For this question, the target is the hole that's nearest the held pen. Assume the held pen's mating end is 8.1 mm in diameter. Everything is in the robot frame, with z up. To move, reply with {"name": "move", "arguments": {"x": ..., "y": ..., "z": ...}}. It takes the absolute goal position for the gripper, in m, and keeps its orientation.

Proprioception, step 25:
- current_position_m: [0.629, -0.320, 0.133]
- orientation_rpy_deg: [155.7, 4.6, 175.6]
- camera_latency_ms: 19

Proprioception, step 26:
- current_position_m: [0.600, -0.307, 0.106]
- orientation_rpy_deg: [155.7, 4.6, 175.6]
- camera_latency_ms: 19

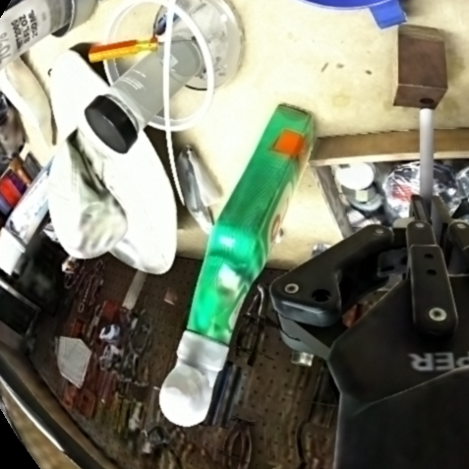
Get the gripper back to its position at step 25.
{"name": "move", "arguments": {"x": 0.629, "y": -0.320, "z": 0.133}}
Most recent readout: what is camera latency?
19 ms
